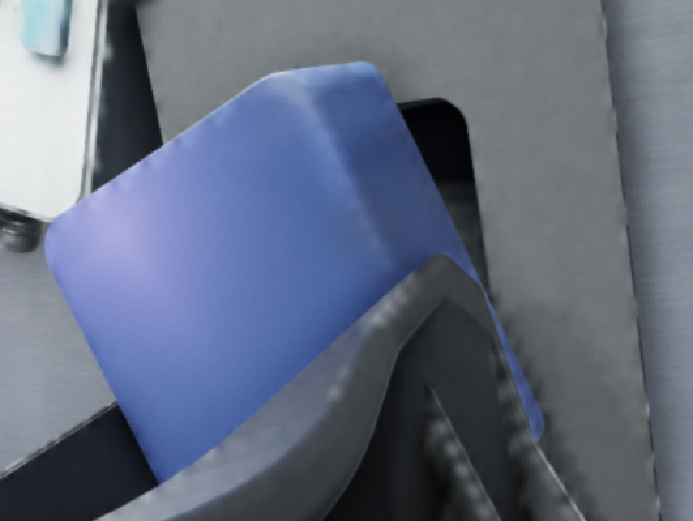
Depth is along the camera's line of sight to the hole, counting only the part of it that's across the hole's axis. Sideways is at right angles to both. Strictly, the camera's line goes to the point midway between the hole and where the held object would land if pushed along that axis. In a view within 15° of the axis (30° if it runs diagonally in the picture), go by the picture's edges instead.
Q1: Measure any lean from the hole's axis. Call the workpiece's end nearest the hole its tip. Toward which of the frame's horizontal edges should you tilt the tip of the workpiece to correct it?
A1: Toward the bottom edge

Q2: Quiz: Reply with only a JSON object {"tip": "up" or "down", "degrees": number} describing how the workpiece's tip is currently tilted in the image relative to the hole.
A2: {"tip": "up", "degrees": 2}

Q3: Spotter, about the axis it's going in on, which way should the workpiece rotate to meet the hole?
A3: Clockwise

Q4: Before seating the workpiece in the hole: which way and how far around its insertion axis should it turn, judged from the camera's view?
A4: clockwise 16°

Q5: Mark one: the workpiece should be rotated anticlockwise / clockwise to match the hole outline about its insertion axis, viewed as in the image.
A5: clockwise

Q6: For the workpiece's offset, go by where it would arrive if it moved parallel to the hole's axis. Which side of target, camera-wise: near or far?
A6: Near.

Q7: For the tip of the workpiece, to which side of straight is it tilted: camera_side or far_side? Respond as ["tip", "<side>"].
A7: ["tip", "camera_side"]
